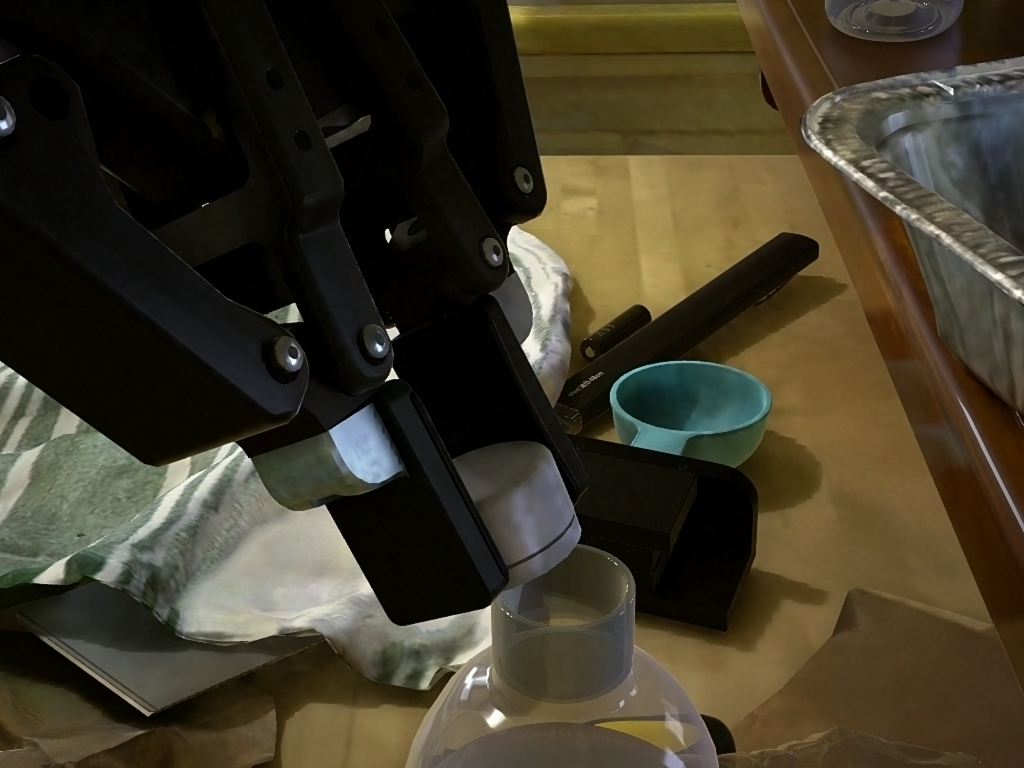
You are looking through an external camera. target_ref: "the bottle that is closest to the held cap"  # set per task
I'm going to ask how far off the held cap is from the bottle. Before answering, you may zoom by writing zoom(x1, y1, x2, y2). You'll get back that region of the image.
zoom(320, 318, 770, 768)
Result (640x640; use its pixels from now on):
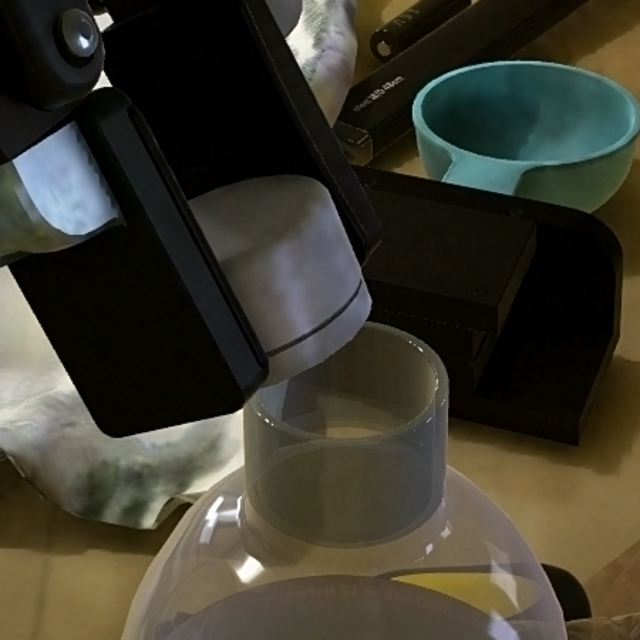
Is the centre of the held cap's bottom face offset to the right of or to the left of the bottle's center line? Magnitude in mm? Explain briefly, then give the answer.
Lower end at (265, 339), bottle at (346, 378)
Gap along the axis ≈ 14.6 mm
Pushed straight on, it lands at (267, 440)
Its miss has a component of 79.0 px to the left
Scale that way ≈ 8.25 px/mm
Offset = 79.0 / 8.25 = 9.6 mm
Answer: Left, 9.6 mm
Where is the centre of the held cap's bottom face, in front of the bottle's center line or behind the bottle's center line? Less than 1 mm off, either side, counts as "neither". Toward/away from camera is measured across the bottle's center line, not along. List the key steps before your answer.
Lower end at (265, 339), bottle at (346, 378)
Gap along the axis ≈ 14.6 mm
Pushed straight on, it lands at (267, 440)
Its miss has a component of 61.4 px toward the viewer
Scale that way ≈ 5.07 px/mm
Offset = 61.4 / 5.07 = 12.1 mm
Answer: In front
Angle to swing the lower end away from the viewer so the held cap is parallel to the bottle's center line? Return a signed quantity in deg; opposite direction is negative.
11
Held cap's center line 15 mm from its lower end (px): (220, 225)
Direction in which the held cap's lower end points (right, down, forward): [0.34, 0.90, 0.28]
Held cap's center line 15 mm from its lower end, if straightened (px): (263, 229)
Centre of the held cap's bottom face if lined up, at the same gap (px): (346, 280)
